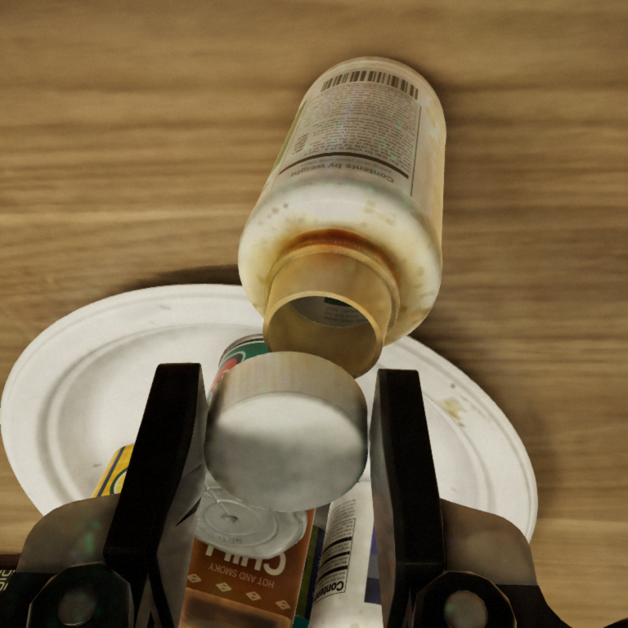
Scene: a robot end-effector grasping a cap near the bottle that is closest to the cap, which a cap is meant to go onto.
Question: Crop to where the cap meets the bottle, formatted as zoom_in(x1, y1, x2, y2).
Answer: zoom_in(180, 230, 500, 550)
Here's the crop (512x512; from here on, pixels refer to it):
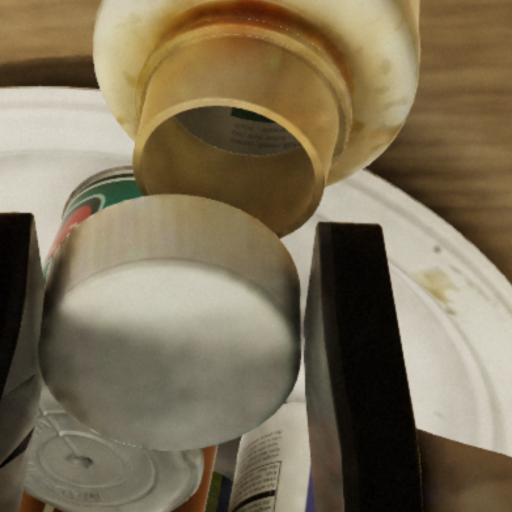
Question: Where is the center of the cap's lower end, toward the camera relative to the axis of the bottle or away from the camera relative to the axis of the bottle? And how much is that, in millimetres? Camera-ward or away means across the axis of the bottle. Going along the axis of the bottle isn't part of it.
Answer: 7.7 mm away
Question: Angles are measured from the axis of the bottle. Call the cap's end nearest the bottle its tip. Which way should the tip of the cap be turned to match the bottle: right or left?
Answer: Right
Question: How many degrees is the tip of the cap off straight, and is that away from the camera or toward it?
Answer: 7.7°, away from the camera
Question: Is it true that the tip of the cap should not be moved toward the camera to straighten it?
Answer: No
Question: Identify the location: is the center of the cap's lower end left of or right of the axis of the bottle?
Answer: Left
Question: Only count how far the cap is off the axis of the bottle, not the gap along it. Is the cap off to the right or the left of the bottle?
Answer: It's off to the left.
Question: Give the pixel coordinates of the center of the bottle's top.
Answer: (227, 176)
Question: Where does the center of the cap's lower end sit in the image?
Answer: (173, 292)
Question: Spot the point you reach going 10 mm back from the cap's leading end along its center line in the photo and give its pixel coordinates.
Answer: (170, 356)
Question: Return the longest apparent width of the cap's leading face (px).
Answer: 253
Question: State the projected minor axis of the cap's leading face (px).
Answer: 192
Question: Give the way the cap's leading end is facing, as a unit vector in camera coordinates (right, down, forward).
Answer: [0.00, -0.54, 0.84]
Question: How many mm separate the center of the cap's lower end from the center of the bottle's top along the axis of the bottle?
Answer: 12.2 mm
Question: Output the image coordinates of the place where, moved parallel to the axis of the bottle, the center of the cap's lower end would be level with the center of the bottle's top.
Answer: (193, 217)
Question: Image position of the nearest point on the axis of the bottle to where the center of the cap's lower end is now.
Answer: (209, 250)
